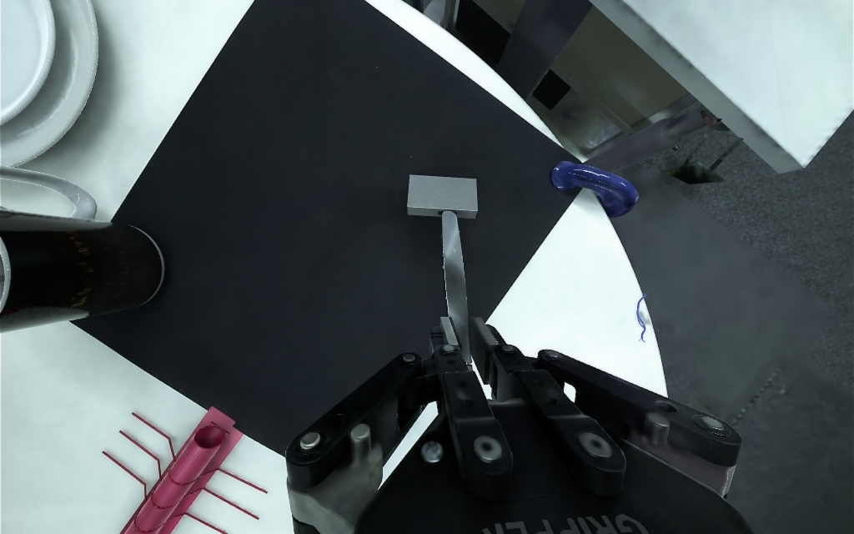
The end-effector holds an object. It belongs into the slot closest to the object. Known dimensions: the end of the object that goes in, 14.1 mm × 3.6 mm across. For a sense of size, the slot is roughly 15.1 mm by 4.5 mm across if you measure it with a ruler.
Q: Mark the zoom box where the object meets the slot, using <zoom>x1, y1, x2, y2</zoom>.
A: <zoom>430, 160, 530, 260</zoom>
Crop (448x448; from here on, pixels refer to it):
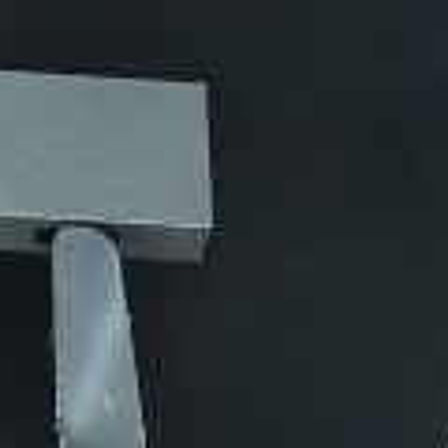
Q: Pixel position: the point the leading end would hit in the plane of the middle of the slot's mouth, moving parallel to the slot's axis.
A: (80, 223)
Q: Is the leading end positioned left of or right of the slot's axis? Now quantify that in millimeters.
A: 0.6 mm right
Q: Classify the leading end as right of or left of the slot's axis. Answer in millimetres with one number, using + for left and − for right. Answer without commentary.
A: -0.6
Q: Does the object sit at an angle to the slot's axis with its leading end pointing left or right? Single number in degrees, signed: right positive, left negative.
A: -5
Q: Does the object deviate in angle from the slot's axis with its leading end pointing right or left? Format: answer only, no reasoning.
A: left
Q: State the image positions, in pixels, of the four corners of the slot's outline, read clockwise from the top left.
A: (36, 227), (120, 232), (116, 247), (34, 242)
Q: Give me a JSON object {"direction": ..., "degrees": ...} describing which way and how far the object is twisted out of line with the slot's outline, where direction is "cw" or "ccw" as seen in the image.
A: {"direction": "cw", "degrees": 14}
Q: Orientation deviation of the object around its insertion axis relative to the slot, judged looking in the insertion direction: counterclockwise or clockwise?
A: clockwise
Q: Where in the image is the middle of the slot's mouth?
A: (76, 237)
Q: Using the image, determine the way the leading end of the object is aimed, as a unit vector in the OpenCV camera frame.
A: [-0.04, -0.90, 0.43]
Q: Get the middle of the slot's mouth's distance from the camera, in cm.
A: 21.5 cm
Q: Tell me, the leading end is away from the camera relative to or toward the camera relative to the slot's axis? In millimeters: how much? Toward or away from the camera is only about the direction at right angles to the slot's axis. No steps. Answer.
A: 4.4 mm toward
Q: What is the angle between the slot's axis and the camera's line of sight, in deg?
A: 54
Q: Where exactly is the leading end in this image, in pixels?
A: (80, 232)
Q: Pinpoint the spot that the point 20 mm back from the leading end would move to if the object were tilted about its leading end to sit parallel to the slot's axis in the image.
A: (79, 330)
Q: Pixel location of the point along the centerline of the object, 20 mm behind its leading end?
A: (89, 328)
